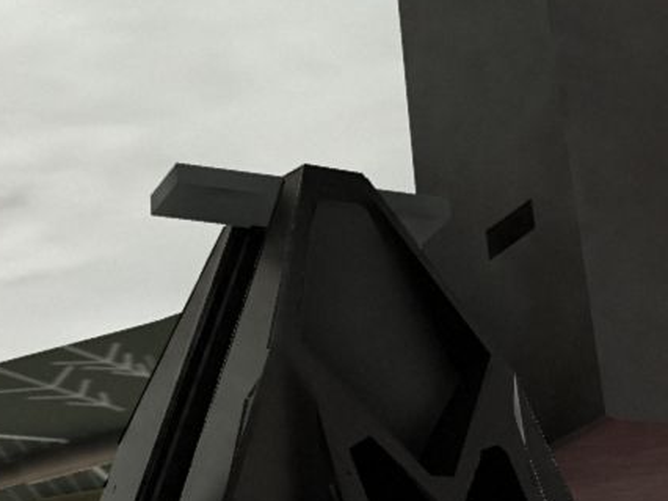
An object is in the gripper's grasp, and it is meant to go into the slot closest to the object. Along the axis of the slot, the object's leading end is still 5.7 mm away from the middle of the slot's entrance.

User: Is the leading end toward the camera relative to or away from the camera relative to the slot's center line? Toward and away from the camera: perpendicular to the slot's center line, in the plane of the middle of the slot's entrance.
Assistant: away
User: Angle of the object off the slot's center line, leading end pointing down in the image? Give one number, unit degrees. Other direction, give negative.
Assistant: -1
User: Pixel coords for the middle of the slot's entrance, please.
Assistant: (510, 229)
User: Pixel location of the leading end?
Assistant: (434, 223)
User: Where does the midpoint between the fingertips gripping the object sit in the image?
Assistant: (292, 189)
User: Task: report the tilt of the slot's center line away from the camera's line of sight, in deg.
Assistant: 59
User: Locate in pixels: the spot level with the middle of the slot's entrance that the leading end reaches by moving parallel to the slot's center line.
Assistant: (495, 231)
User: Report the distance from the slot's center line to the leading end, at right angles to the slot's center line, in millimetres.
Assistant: 2.3
